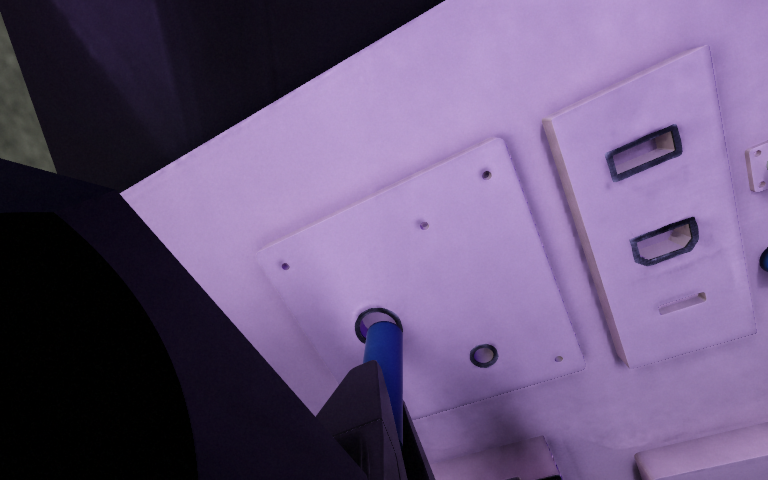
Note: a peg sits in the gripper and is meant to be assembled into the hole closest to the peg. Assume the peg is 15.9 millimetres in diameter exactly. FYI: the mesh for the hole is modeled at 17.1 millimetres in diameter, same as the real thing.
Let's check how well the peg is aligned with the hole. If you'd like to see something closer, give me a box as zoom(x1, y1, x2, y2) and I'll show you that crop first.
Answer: zoom(340, 300, 440, 400)
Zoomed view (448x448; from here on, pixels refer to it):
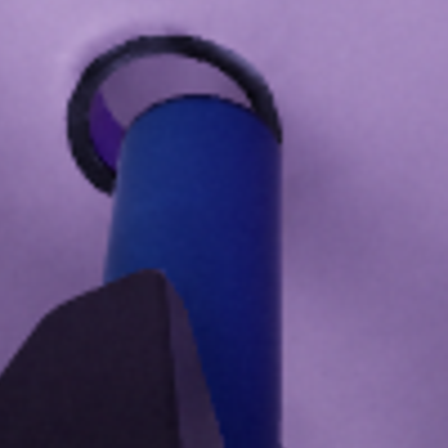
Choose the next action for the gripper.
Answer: Swing the peg's tail end 2 deg left and 6 deg toward the camera, pivoting on its leading end. Shift the peg 3.3 mm left. Then push it straight in.
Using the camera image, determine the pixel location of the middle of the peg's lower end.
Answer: (201, 153)
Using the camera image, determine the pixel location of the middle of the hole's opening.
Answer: (171, 128)
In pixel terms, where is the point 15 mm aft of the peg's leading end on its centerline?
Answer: (192, 272)
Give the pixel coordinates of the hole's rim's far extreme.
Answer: (161, 198)
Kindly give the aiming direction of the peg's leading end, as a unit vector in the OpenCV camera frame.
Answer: [0.05, -0.44, 0.90]
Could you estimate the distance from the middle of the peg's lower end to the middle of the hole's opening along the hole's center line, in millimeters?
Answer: 3.5 mm
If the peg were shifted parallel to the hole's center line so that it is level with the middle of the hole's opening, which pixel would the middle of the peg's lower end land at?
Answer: (203, 132)
